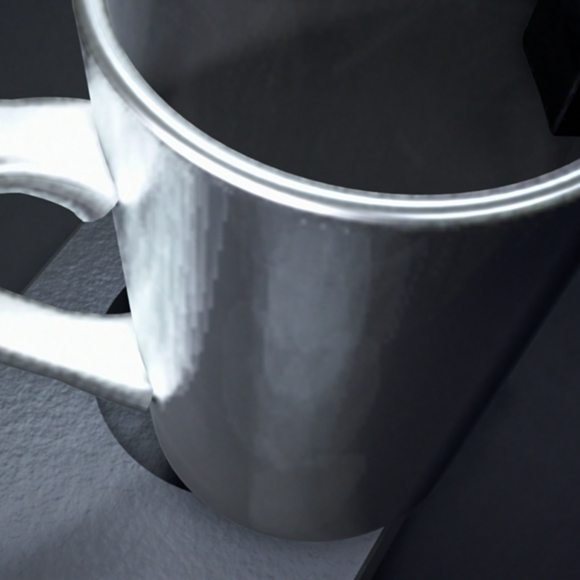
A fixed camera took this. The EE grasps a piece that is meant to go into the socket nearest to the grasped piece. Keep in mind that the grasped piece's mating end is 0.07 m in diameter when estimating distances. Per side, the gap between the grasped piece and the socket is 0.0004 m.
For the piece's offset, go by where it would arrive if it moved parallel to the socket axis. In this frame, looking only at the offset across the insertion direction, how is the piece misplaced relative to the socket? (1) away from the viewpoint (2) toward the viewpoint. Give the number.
2
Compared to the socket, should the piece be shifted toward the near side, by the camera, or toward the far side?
Toward the far side, 14.1 mm.
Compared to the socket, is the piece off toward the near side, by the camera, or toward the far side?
Toward the near side, 14.1 mm.
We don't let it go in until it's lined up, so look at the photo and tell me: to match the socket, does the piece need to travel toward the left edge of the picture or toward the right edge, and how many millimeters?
Toward the left edge, 15.0 mm
